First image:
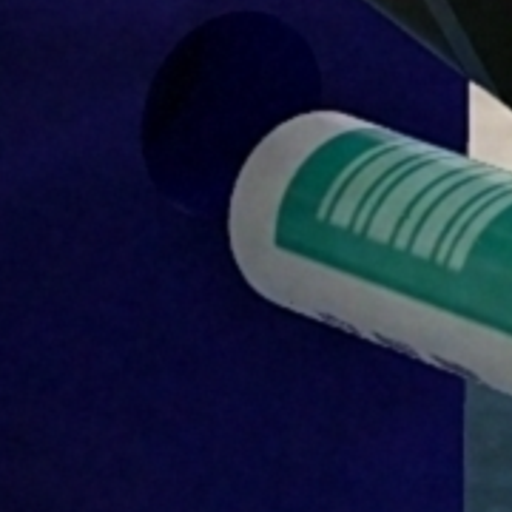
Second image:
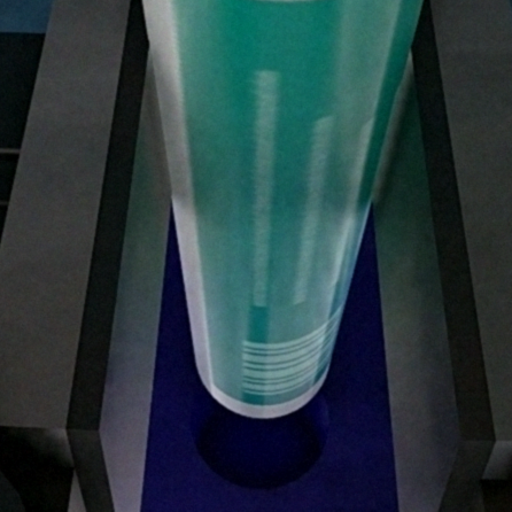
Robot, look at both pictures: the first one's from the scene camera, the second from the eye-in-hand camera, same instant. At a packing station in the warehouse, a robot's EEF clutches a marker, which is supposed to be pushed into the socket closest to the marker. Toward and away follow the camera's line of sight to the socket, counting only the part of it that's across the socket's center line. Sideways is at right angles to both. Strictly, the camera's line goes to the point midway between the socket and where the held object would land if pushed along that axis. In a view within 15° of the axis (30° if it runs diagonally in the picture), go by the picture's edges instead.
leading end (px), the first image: [311, 209]
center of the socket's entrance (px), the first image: [232, 115]
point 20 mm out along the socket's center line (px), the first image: [364, 179]
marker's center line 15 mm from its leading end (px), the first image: [409, 245]
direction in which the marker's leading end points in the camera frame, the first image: [-0.57, -0.21, 0.80]
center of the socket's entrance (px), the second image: [259, 418]
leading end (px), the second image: [262, 351]
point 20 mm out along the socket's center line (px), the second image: [260, 368]
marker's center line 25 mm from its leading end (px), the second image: [265, 289]
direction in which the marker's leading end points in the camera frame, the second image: [0.05, 0.43, 0.90]
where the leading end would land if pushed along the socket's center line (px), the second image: [261, 382]
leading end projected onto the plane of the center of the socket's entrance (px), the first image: [233, 169]
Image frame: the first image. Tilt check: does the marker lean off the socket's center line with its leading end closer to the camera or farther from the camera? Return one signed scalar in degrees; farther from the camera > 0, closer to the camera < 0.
+3
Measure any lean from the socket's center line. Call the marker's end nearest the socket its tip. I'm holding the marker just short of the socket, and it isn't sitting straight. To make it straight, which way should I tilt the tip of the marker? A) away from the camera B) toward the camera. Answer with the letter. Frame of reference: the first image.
B
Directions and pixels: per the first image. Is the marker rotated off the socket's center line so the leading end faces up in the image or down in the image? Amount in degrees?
4 degrees down
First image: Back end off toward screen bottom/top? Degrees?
Toward screen top, 4°
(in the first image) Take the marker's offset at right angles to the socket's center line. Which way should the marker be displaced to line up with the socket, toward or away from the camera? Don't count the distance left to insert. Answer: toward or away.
toward
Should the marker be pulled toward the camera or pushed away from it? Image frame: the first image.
pulled
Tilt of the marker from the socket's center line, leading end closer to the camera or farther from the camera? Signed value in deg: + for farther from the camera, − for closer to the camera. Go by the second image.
+5
